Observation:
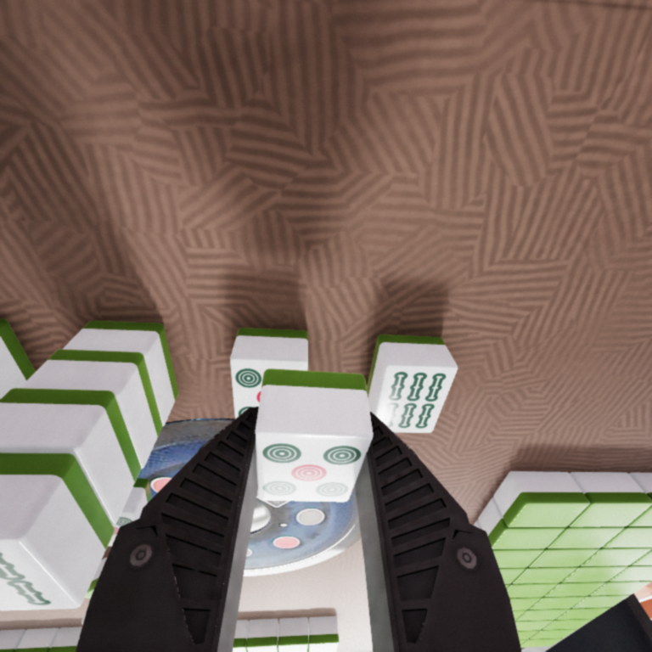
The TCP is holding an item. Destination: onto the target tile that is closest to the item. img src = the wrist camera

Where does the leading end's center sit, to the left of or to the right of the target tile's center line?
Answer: right
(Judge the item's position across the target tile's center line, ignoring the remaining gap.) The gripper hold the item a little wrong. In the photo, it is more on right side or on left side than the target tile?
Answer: Right side
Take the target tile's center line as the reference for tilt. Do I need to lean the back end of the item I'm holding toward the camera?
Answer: Yes.
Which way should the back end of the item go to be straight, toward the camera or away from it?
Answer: Toward the camera, by 7.1°.
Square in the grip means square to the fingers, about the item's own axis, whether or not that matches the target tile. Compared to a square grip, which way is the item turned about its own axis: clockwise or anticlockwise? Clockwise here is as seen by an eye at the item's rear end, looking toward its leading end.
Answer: clockwise
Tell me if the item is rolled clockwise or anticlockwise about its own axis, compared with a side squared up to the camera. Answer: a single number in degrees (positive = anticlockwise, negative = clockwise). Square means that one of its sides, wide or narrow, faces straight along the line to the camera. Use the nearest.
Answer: -4.4
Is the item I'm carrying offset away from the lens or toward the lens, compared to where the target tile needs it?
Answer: It's offset toward the lens.
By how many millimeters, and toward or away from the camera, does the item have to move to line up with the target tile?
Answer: 21 mm away from the camera.
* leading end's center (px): (309, 410)
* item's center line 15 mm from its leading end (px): (309, 445)
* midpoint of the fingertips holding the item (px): (309, 433)
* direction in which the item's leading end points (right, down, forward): [-0.03, -0.66, 0.76]
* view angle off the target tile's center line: 46.3°
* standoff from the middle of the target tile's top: 26 mm
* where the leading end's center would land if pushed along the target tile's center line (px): (309, 367)
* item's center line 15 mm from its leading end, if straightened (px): (310, 442)
